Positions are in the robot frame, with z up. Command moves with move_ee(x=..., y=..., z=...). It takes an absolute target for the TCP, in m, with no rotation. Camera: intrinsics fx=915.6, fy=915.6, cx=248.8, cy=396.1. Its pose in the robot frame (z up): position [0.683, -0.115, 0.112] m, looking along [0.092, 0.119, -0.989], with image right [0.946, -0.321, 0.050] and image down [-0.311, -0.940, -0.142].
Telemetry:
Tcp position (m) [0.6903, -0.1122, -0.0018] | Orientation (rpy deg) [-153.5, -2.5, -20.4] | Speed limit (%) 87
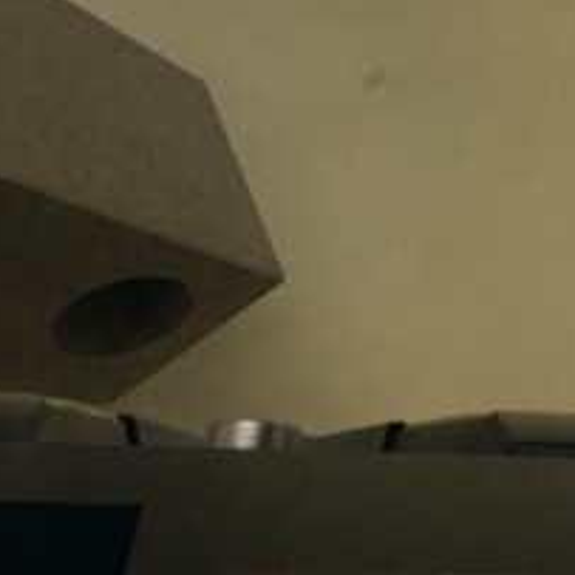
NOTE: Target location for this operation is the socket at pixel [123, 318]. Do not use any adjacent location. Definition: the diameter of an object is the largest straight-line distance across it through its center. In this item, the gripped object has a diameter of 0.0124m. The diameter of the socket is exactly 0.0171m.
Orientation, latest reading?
[-153.5, -2.5, -20.4]

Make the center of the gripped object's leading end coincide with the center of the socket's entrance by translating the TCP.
move_ee(x=0.6793, y=-0.0962, z=0.0056)
